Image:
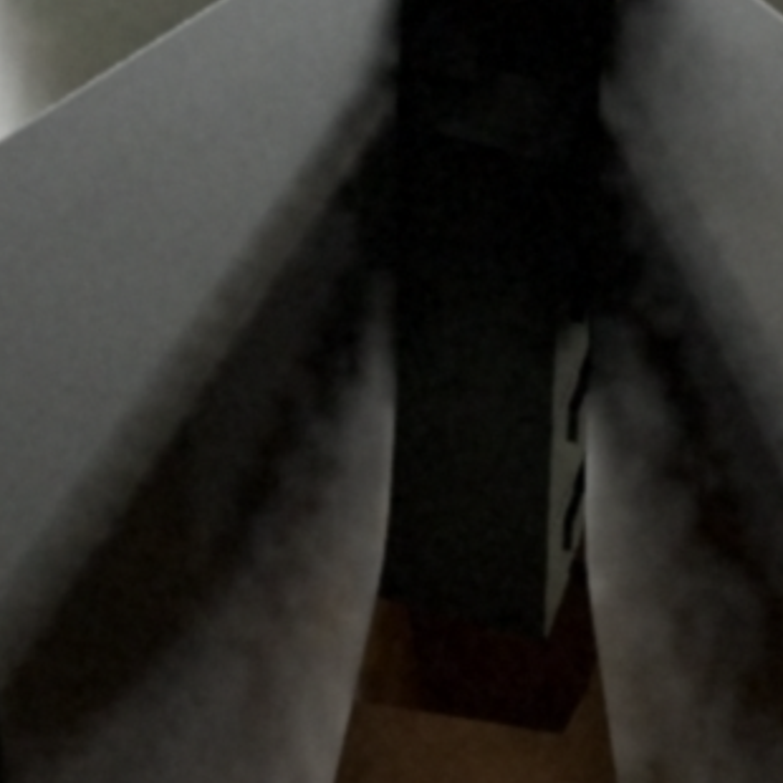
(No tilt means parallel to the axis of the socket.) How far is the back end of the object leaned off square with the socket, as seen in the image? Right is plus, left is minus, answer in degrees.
5°
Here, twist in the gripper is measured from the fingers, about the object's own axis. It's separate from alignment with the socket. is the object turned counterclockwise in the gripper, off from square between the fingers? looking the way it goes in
no
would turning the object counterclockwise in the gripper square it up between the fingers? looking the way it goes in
yes
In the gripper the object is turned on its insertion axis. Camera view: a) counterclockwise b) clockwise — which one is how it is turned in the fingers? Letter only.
b
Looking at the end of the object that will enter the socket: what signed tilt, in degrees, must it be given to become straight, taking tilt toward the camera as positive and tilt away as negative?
6°
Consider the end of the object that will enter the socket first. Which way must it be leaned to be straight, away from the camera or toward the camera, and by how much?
Toward the camera, 6°
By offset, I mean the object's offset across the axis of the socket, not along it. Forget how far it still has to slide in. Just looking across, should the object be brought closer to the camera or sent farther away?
closer
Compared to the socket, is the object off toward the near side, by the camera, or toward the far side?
Toward the far side, 2.3 mm.
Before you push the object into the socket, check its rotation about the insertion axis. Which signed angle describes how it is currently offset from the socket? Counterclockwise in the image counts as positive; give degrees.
-4°
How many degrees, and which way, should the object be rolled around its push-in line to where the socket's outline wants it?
4° counterclockwise.
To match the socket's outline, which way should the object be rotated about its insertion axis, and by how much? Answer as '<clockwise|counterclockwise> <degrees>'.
counterclockwise 4
